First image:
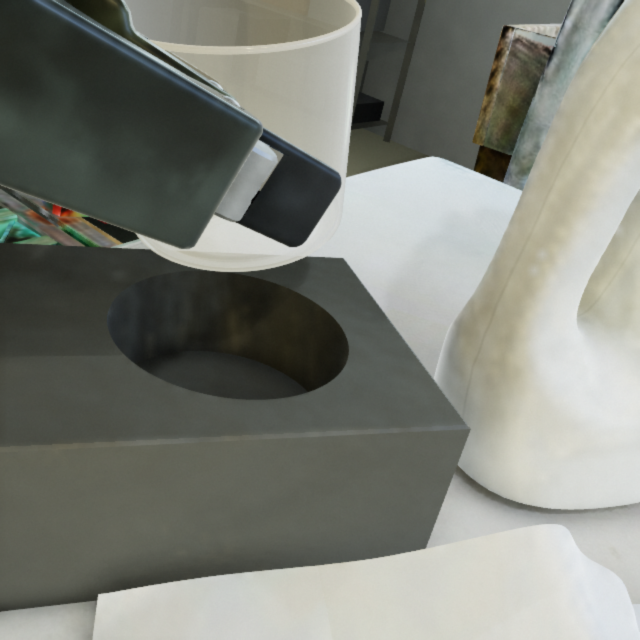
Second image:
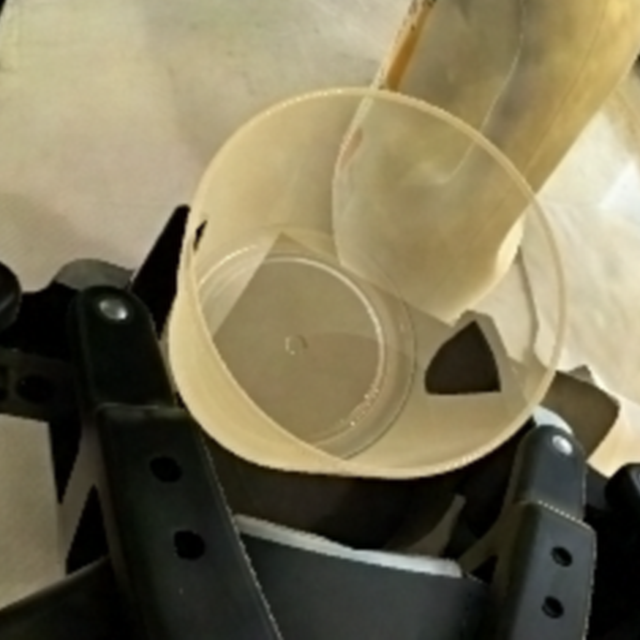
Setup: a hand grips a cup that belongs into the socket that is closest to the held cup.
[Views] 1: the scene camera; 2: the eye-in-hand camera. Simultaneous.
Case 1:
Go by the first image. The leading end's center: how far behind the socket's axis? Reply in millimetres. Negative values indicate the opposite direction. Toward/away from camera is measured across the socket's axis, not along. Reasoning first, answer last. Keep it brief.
The first image: leading end at (237, 220), socket at (231, 327)
The second image: leading end at (294, 346), socket at (355, 440)
Let g be the gap along the axis, d the offset away from the first image's camera, and s the offset to the right in the first image
s ≈ -3.2 mm
In the first image it looks 30.6 mm out along the axis: 0.86 g + 0.51 d = 30.6
In the second image it looks -26.9 mm across the axis (down is positive): -0.98 d - 0.18 s = -26.9
Solving: g = 19.0 mm, d = 28.0 mm
Answer: +28.0
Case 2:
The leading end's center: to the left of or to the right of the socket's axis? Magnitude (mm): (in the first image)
3.2 mm left
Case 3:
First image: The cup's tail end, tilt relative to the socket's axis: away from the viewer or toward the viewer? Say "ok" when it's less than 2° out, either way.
Toward
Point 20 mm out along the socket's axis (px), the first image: (243, 261)
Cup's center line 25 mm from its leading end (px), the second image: (328, 320)
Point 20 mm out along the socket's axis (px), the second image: (388, 416)
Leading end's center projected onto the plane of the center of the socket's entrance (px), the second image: (272, 375)
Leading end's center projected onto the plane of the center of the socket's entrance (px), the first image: (228, 278)
